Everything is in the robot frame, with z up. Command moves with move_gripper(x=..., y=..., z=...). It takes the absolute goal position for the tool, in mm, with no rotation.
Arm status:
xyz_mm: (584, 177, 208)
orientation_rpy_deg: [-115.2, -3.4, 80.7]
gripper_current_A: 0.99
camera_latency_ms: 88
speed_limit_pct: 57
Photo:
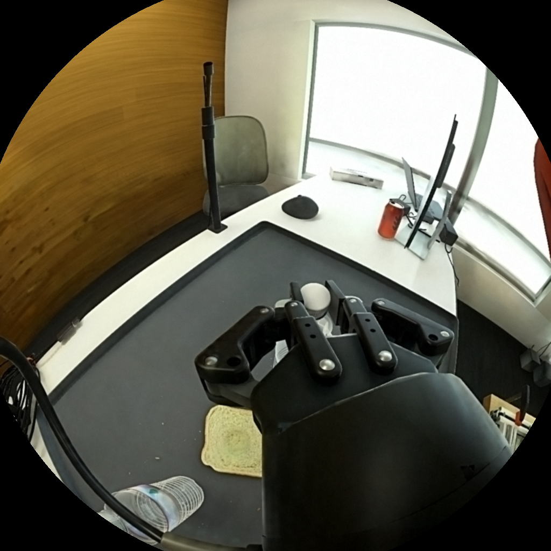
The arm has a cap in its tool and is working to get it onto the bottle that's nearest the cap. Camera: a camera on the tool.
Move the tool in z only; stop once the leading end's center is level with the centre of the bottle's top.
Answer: move_gripper(x=584, y=177, z=203)
